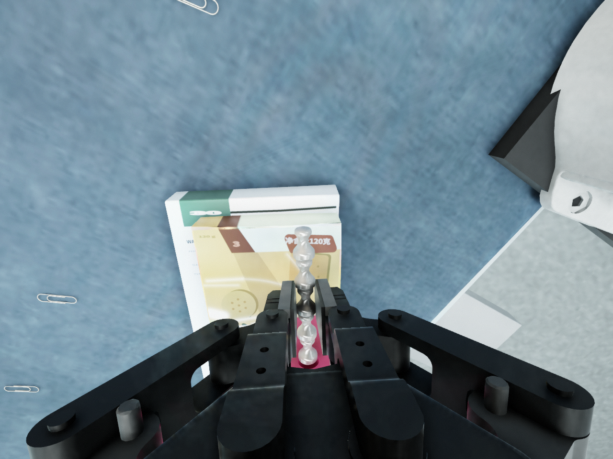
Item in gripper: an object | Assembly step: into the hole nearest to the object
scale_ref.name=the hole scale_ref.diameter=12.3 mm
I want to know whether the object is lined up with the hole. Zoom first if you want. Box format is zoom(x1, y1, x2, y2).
zoom(260, 280, 360, 380)
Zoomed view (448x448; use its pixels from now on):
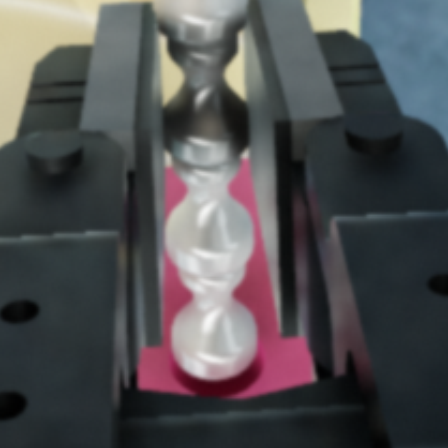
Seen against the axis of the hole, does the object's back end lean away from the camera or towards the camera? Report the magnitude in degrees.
3.8° away
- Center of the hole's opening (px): (217, 357)
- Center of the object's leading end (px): (214, 351)
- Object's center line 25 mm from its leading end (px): (208, 189)
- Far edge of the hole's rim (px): (215, 319)
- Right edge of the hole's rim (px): (265, 355)
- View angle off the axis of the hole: 42.3°
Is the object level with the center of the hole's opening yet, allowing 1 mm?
Yes
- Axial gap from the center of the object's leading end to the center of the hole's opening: 0.8 mm
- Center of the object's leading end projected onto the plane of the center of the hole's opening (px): (215, 356)
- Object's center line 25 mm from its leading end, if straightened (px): (209, 198)
